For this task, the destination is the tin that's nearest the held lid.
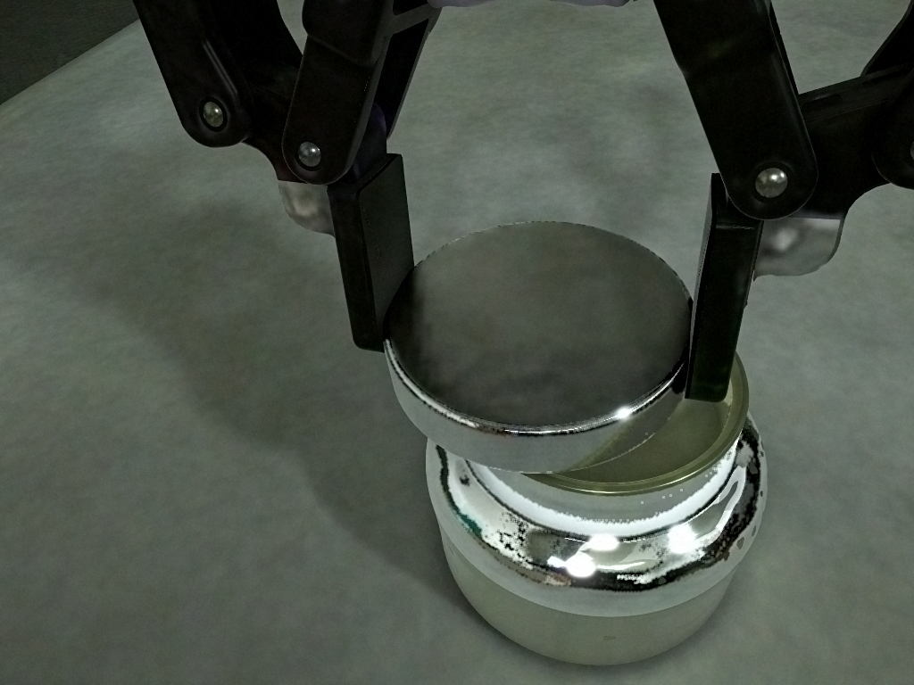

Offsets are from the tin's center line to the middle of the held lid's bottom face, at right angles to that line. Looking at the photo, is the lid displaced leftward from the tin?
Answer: Yes
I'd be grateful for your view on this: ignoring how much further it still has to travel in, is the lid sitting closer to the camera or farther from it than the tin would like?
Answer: farther
